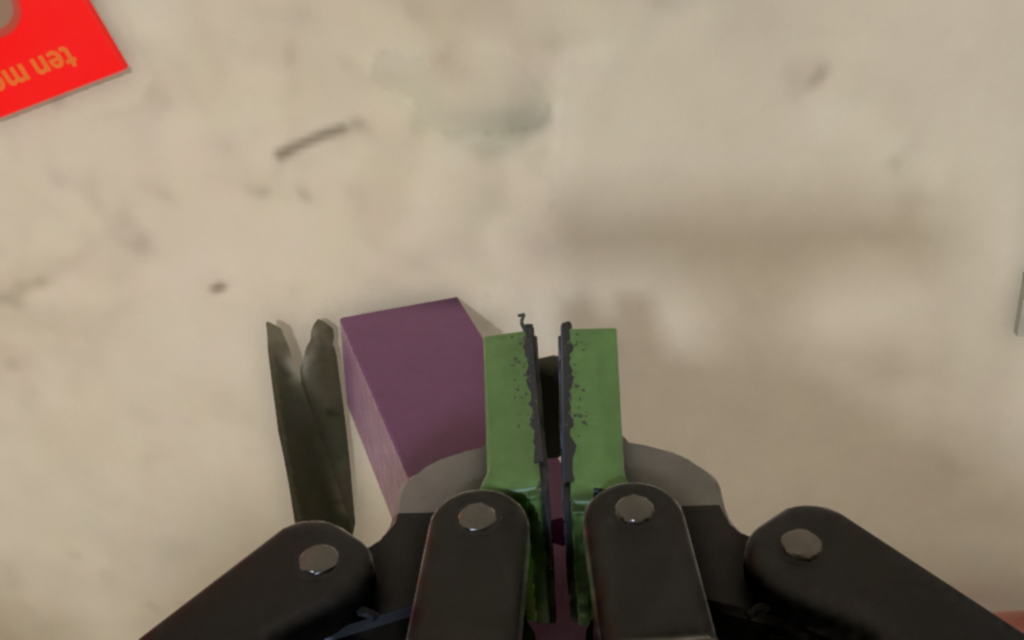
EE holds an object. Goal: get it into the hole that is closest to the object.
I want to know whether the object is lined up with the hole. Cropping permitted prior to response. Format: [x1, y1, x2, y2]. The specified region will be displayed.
[460, 330, 720, 590]
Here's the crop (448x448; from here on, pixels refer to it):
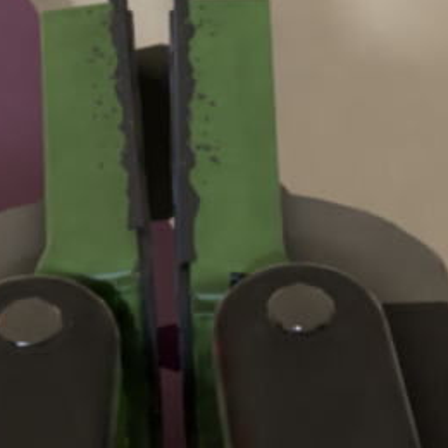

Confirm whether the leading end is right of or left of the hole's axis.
left

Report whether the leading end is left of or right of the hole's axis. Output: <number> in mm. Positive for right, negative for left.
-2.8

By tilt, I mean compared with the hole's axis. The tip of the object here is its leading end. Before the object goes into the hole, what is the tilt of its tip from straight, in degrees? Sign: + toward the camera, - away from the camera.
+7°

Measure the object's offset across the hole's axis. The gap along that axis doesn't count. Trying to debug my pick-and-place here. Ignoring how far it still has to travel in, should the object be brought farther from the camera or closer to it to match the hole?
Closer

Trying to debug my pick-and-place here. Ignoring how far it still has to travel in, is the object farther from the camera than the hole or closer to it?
Farther

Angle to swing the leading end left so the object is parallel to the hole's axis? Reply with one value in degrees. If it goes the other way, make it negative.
0

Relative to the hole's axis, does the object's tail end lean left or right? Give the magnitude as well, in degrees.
0°

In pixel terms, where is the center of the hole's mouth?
[176, 346]

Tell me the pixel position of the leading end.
[155, 211]

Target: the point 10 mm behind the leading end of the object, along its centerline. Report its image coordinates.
[158, 121]

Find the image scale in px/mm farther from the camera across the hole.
7.2

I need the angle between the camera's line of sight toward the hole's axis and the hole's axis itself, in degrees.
45

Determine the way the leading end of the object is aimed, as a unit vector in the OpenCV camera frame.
[-0.02, 0.90, 0.44]

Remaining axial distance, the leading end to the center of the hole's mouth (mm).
15.7 mm

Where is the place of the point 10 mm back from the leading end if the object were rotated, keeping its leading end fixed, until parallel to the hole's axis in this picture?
[159, 128]

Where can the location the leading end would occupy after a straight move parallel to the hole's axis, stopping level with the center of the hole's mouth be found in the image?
[149, 332]

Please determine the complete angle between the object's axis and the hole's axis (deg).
7
